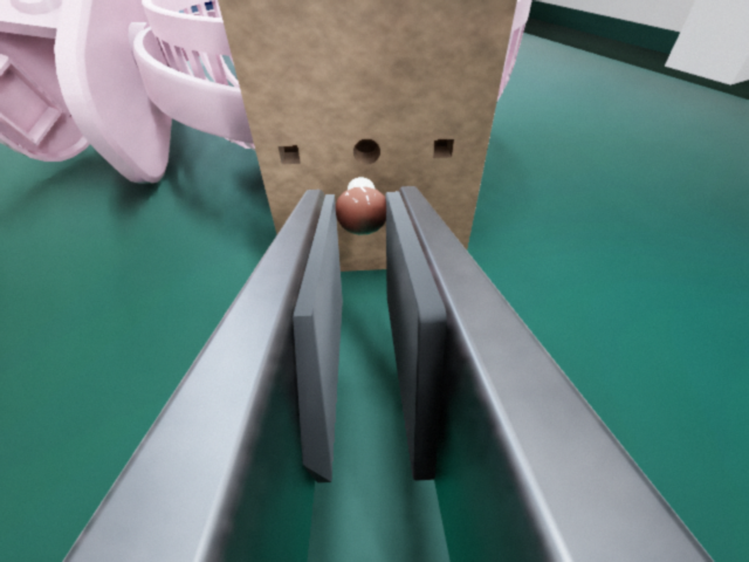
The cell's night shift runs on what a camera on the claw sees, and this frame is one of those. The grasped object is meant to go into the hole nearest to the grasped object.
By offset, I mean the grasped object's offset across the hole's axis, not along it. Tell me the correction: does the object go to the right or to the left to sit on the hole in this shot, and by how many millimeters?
To the right, 2.1 millimeters
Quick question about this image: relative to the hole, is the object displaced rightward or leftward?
It's displaced leftward.
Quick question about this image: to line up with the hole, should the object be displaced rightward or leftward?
It should be displaced rightward.
